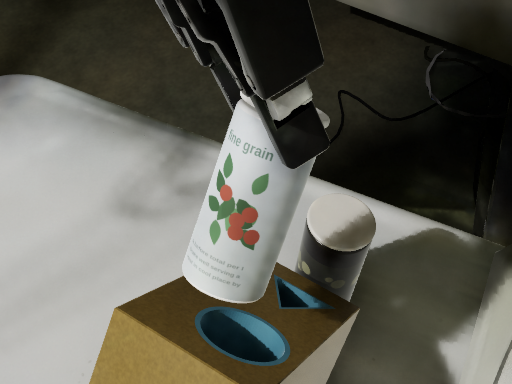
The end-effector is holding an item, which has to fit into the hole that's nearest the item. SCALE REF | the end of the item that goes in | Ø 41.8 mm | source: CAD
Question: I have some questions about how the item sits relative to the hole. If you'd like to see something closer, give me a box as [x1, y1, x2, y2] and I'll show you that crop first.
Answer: [60, 74, 370, 384]
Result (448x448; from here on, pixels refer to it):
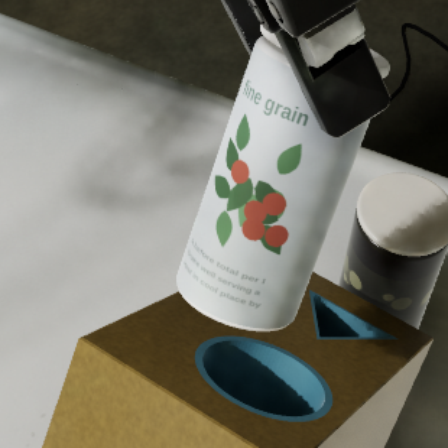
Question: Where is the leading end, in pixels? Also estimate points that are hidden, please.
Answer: [234, 300]
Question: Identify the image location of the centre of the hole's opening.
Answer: [264, 376]
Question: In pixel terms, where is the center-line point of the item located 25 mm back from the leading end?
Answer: [259, 234]
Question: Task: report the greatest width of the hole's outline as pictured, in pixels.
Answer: 130
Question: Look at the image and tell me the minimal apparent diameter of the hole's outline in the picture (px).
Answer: 62
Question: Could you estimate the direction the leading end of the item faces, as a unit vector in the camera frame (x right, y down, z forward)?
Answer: [-0.34, 0.89, 0.30]
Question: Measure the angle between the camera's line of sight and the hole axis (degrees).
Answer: 62
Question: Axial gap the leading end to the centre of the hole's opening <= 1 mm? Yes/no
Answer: No
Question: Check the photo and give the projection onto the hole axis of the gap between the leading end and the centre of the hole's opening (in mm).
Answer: 21.3
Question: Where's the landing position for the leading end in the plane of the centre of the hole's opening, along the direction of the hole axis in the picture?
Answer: [213, 354]
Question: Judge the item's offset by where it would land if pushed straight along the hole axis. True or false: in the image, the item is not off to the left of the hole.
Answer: False
